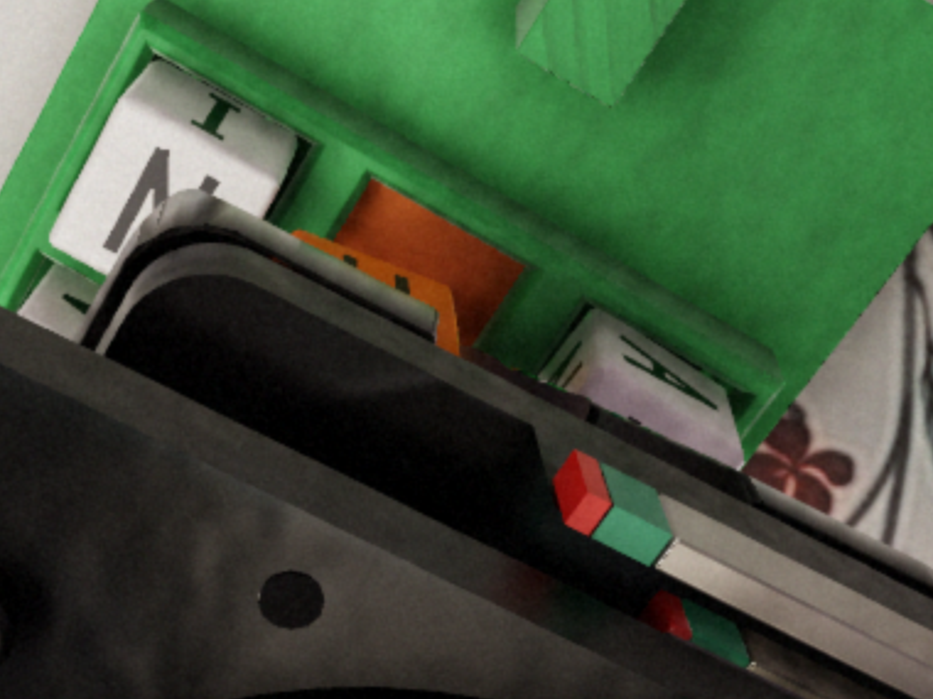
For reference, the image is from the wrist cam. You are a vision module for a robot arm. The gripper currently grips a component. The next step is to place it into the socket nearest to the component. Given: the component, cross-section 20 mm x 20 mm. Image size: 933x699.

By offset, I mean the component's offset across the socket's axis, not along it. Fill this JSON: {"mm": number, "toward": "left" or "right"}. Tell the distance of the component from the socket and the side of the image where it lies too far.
{"mm": 6.6, "toward": "left"}
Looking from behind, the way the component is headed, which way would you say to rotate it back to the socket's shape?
Clockwise.
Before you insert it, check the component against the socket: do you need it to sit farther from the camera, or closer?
Closer
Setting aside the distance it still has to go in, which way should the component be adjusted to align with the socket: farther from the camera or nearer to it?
Nearer
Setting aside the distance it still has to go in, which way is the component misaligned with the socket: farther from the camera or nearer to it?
Farther
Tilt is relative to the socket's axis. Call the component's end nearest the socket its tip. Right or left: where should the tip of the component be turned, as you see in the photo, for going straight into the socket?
right
